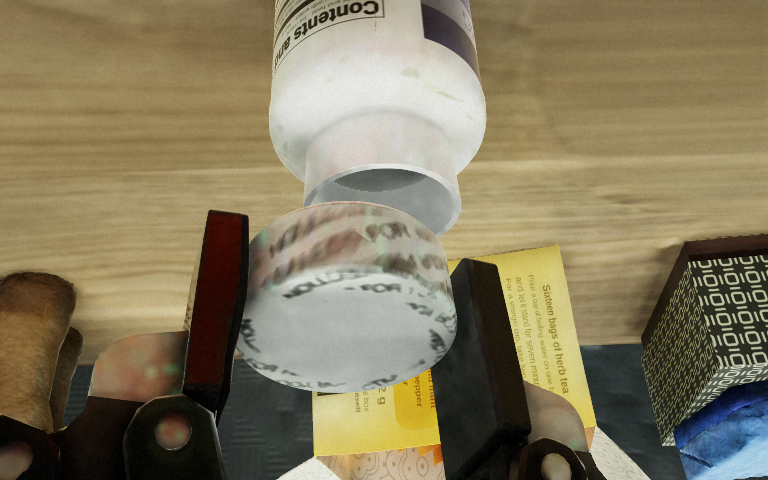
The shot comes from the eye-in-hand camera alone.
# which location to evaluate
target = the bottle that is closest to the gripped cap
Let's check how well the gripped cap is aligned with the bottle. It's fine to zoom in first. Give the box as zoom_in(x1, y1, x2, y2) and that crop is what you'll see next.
zoom_in(200, 110, 570, 480)
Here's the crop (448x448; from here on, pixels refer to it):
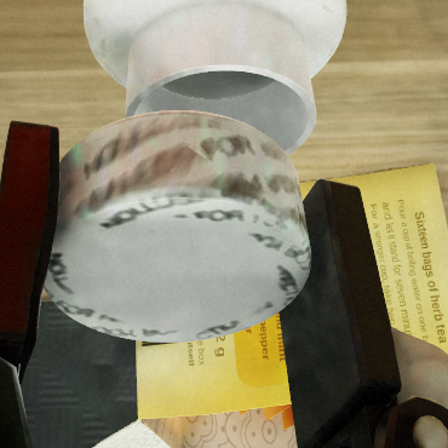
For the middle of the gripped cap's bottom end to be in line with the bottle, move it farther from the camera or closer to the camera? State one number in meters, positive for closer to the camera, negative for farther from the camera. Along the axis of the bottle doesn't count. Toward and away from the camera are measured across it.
0.0021
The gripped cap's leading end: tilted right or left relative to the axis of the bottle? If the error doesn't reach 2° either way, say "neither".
neither
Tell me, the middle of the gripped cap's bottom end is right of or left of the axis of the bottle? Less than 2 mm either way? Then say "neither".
left
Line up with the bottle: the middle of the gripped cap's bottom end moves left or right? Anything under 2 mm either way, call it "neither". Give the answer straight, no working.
right
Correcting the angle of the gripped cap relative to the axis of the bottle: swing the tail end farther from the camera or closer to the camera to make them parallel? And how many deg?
9° farther
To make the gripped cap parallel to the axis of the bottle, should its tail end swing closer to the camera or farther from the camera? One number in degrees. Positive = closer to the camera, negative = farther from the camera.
-9
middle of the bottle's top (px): (220, 124)
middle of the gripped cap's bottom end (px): (176, 189)
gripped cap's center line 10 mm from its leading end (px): (177, 241)
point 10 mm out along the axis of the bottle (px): (223, 177)
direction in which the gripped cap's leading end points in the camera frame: [-0.06, -0.76, 0.65]
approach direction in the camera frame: [-0.04, -0.85, 0.53]
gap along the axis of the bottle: 0.0105 m
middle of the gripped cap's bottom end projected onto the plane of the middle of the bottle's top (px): (175, 133)
